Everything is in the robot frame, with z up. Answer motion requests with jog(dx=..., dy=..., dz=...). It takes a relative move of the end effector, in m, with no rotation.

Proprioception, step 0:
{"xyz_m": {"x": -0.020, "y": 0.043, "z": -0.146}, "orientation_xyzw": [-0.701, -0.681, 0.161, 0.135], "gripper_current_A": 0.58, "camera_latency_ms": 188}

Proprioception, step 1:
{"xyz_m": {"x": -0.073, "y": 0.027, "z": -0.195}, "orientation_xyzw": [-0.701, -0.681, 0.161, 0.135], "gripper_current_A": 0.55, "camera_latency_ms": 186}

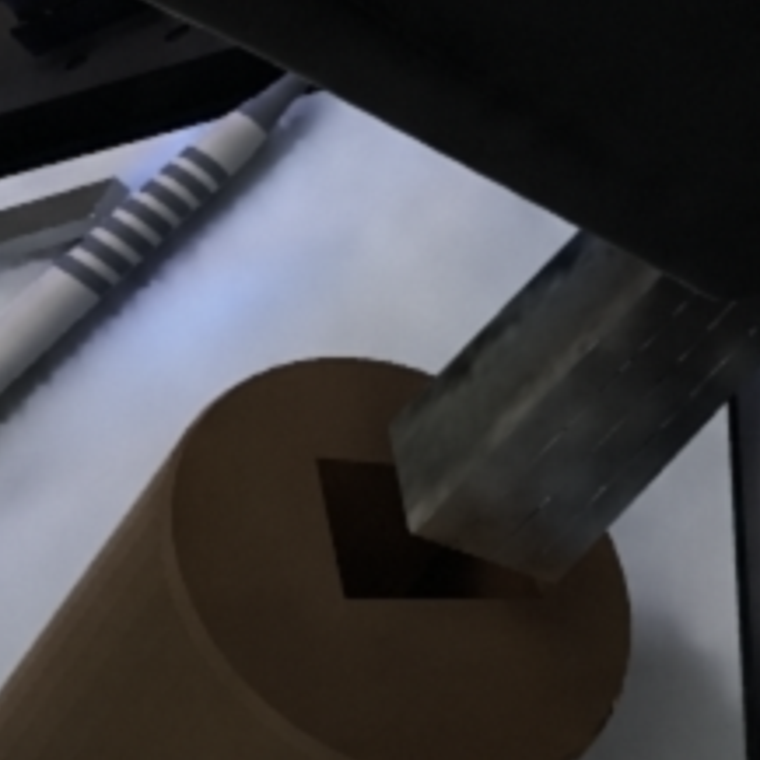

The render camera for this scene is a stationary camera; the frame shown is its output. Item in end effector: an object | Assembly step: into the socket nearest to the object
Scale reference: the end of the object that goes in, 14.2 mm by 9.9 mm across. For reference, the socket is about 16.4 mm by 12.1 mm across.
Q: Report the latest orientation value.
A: [-0.701, -0.681, 0.161, 0.135]
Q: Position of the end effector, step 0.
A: {"x": -0.020, "y": 0.043, "z": -0.146}
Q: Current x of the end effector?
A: -0.073 m
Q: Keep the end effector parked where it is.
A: jog(dx=0.000, dy=0.000, dz=0.000)
